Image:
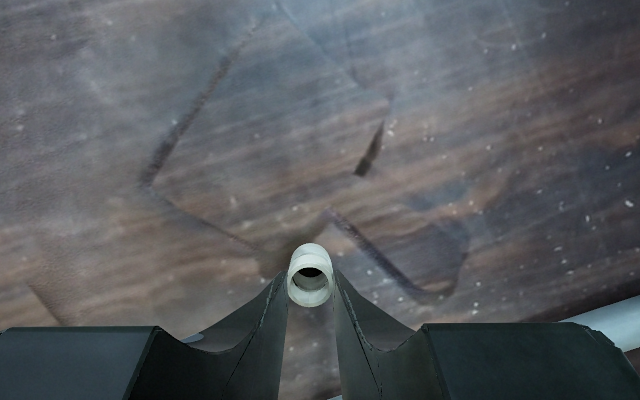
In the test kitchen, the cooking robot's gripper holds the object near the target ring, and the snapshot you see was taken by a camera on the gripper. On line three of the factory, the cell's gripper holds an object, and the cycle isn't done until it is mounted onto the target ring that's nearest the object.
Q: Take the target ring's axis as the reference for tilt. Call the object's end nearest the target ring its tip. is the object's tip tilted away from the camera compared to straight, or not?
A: no
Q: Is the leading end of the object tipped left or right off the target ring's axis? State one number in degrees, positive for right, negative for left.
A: 1
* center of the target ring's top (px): [310, 273]
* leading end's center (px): [310, 275]
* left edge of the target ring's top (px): [288, 272]
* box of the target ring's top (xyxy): [288, 251, 332, 294]
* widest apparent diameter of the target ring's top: 44 px
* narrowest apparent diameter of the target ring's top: 42 px
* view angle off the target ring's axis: 20 degrees
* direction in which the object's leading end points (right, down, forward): [0.00, -0.19, 0.98]
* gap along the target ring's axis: 2.0 mm
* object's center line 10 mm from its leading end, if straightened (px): [309, 283]
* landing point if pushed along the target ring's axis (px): [310, 273]
